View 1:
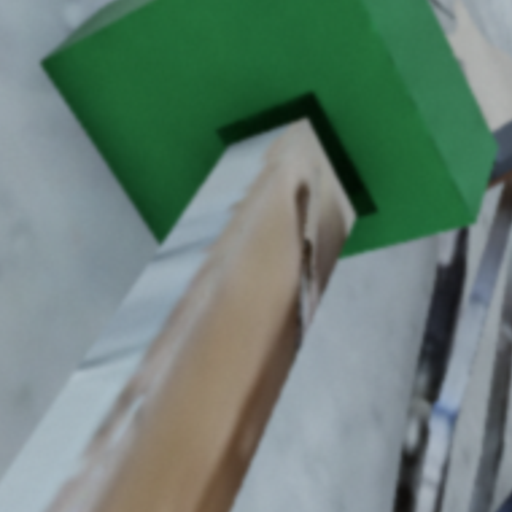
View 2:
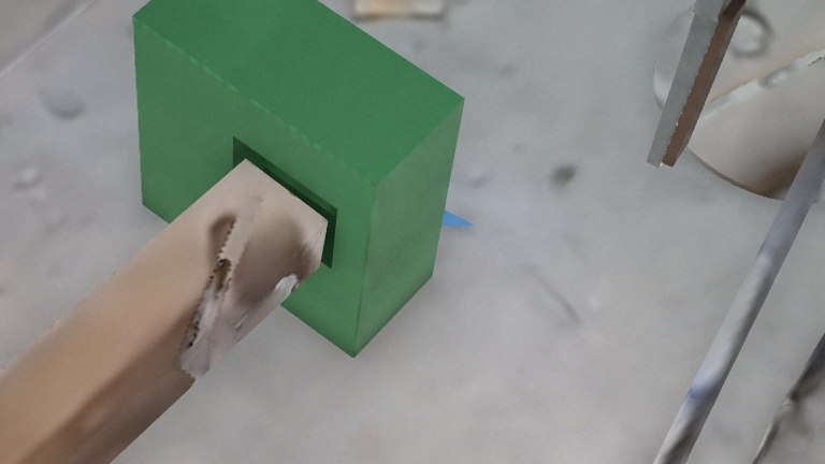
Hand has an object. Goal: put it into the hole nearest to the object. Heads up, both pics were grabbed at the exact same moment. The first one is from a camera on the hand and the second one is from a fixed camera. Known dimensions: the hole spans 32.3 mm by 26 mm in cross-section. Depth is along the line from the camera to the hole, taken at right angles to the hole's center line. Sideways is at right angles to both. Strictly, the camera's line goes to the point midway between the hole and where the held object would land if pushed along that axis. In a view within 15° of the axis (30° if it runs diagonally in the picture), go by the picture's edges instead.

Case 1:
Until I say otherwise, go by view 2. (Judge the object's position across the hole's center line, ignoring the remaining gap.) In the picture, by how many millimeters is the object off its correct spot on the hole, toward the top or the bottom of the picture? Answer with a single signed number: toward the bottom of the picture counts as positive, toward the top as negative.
+2 mm
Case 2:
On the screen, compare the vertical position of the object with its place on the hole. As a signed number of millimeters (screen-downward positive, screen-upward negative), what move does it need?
-2 mm
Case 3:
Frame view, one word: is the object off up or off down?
down
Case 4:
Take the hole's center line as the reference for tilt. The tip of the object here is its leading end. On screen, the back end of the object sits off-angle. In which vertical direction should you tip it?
Down
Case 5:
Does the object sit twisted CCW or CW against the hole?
It sits twisted 2° CW.
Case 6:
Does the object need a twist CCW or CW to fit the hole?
It needs a 2° twist CCW.
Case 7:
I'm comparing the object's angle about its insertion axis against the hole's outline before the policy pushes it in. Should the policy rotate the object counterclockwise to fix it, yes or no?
Yes.
